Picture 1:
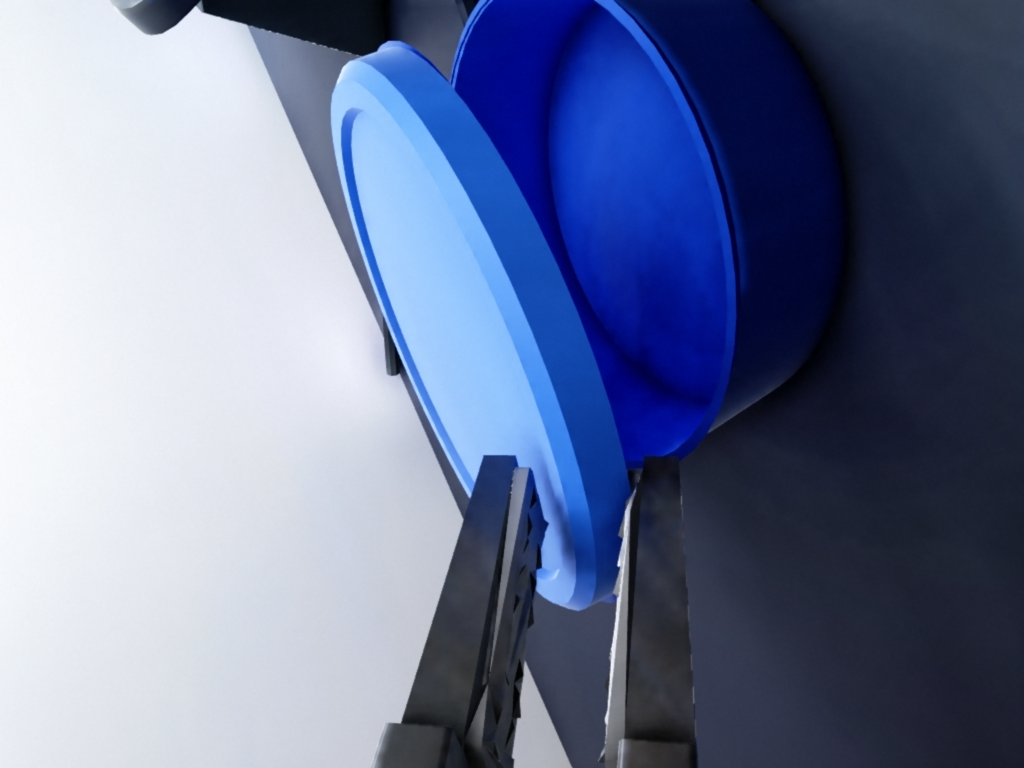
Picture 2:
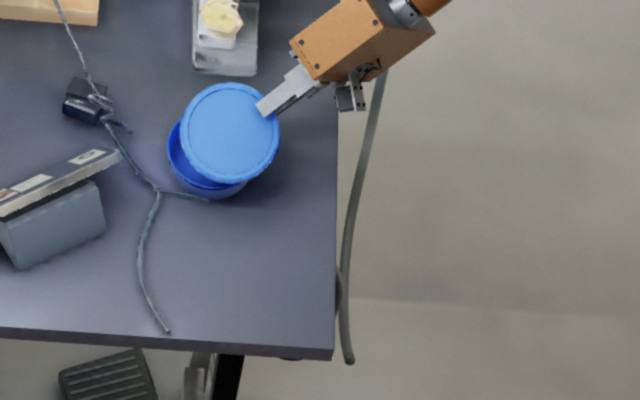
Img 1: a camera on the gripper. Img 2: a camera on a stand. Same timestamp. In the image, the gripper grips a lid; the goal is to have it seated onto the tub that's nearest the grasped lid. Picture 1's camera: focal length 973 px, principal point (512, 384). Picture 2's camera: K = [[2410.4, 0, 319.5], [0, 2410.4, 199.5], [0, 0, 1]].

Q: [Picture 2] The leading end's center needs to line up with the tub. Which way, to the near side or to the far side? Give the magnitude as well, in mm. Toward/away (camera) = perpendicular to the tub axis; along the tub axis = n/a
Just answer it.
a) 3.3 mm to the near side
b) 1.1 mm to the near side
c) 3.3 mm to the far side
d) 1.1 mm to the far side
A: a
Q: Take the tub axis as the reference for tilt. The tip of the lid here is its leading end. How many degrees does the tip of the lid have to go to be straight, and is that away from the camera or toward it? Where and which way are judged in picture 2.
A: 10.9°, toward the camera
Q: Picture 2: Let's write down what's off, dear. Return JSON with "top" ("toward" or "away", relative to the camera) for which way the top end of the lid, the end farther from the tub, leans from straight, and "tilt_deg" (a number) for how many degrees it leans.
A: {"top": "toward", "tilt_deg": 10.9}
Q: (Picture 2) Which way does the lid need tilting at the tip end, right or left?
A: Right
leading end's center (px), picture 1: (488, 333)
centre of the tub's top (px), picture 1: (564, 231)
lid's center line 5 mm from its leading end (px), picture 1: (461, 344)
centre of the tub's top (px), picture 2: (213, 147)
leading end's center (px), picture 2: (229, 134)
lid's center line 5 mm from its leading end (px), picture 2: (230, 132)
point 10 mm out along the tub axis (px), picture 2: (214, 141)
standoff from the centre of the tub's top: 23.0 mm
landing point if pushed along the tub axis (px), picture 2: (227, 146)
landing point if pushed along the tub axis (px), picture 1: (601, 294)
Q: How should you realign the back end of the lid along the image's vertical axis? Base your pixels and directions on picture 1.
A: Tilt it up
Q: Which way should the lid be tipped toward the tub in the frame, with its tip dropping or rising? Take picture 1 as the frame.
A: dropping
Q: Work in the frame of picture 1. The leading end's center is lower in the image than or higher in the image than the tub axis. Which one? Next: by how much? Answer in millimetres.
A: lower, 12.7 mm
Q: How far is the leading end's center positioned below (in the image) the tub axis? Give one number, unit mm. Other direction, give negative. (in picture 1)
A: 12.7
